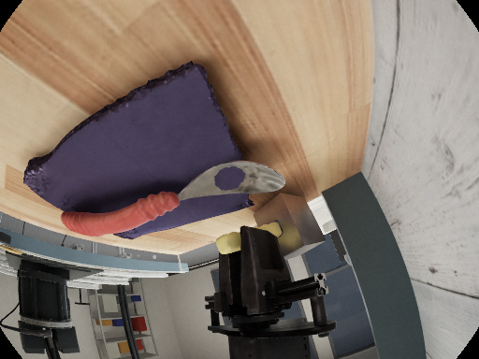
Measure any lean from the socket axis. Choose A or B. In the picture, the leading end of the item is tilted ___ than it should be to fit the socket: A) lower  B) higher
B
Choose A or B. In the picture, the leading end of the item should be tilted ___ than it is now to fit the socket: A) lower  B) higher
A
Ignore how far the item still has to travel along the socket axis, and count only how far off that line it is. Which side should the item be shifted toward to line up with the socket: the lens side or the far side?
the far side
